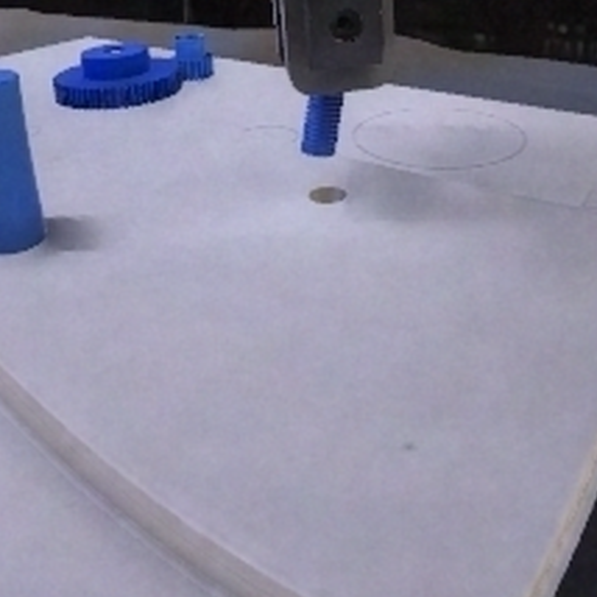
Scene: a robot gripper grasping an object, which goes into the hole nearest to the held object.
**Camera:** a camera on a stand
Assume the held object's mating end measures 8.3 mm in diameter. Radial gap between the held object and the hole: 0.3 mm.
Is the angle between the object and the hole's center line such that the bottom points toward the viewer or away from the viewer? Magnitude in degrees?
toward, 5 degrees
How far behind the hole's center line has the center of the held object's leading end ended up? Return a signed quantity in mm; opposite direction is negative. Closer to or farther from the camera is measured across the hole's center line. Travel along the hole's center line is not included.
-1
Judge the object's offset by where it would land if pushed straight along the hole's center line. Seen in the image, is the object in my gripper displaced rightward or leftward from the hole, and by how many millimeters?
Leftward, 2 mm
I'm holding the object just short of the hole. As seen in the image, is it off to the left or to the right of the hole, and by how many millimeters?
To the left, 2 mm
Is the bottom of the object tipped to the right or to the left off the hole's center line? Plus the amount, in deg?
left, 10 degrees
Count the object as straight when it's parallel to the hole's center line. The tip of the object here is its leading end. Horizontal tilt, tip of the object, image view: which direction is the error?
Left
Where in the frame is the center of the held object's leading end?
(317, 151)
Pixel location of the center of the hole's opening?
(327, 194)
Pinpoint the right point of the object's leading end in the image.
(335, 154)
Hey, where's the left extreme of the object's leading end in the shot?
(299, 149)
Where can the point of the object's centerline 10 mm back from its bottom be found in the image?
(324, 109)
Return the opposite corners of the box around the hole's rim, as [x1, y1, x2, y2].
[308, 186, 346, 202]
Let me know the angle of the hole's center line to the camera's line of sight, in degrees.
64 degrees
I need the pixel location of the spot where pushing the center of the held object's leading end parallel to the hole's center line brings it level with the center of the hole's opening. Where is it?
(319, 195)
